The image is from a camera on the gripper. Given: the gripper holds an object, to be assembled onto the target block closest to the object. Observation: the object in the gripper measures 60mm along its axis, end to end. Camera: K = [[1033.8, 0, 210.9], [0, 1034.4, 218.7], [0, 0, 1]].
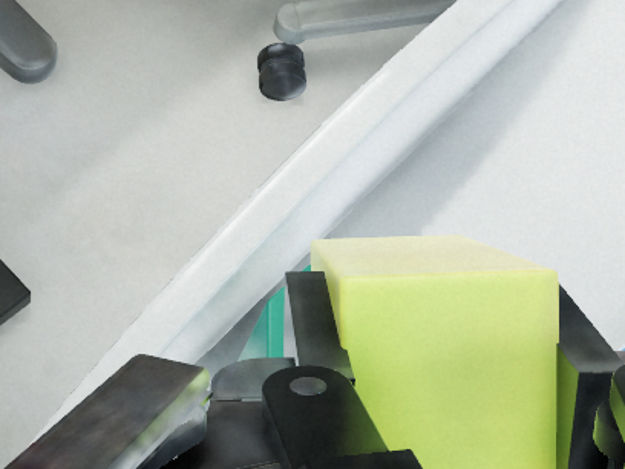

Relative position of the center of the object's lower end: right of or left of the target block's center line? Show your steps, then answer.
Leading end at (388, 310), target block at (357, 340)
Gap along the axis ≈ 15.9 mm
Pushed straight on, it lands at (365, 341)
Its miss has a component of 7.9 px right
Scale that way ≈ 4.66 px/mm
Offset = 7.9 / 4.66 = 1.7 mm
So: right

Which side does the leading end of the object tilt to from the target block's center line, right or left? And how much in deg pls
9° right

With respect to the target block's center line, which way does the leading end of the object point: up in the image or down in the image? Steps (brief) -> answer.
Leading end at (388, 310)
50 mm back along its center line: (437, 363)
If it were straight, that would be at (487, 180)
The difference has a component of 162.6 px down in the image
At about 6.07 px/mm, that's 162.6 / 6.07 = 26.8 mm
Its rear end leans asin(26.8 / 50) = 32° that way, so its leading end points up in the image
So: up
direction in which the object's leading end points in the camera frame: [0.03, -0.07, 1.00]
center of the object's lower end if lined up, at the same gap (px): (379, 310)
